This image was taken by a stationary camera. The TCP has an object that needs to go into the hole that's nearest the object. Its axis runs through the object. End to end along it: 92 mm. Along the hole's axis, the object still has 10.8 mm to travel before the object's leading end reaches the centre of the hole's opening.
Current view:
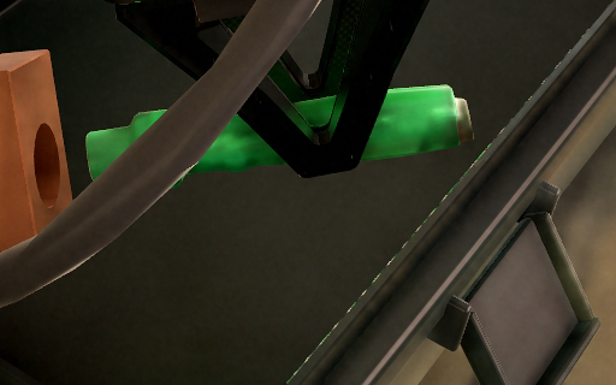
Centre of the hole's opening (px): [47, 165]
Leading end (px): [89, 157]
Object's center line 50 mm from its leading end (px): [296, 131]
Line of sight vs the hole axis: 71 degrees
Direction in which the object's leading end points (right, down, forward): [-0.99, 0.13, -0.01]
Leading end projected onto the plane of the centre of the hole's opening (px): [46, 161]
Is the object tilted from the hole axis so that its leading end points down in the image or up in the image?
Down
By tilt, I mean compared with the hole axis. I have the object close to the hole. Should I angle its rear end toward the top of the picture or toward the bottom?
Bottom
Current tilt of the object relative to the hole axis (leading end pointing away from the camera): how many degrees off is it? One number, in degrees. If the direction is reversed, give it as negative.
-10
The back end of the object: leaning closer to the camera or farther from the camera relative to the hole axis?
Farther
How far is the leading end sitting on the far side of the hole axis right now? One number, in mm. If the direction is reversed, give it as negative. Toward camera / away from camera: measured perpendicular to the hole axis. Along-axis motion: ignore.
0
